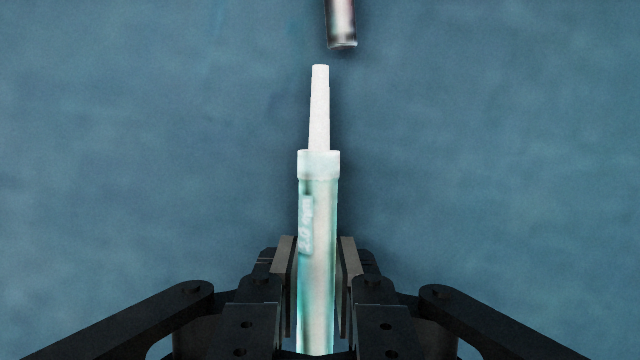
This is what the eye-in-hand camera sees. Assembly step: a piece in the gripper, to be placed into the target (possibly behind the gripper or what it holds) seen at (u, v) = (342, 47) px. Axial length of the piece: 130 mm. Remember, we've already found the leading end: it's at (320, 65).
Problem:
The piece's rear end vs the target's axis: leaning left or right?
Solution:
left

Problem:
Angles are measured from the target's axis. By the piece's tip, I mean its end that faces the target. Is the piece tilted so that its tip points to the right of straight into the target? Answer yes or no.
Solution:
yes

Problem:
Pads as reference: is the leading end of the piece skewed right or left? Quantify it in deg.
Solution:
0°

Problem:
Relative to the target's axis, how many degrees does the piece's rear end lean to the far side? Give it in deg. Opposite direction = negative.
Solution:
-4

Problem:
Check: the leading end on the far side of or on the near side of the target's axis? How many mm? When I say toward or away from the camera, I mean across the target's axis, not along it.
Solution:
Unclear from this view: probably between 4.0 mm to the near side and 8.0 mm to the far side. A closer look or another angle would help.

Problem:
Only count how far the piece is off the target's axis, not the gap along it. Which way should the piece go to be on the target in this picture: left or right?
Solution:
right

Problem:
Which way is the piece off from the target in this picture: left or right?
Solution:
left

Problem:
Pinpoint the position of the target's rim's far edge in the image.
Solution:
(342, 49)

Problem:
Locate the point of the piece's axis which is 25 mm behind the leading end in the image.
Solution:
(319, 135)

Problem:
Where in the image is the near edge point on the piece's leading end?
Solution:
(320, 64)

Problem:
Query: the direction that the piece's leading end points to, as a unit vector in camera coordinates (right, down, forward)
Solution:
[0.02, -0.99, -0.14]

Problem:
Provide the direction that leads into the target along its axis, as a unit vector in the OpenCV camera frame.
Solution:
[-0.09, -0.98, -0.20]

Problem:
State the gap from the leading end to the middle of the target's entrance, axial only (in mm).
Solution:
5.8

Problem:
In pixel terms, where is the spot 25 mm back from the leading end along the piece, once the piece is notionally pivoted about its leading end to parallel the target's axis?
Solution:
(326, 134)

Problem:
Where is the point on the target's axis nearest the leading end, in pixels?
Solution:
(343, 64)

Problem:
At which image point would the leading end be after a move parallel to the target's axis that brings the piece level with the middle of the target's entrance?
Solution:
(319, 48)
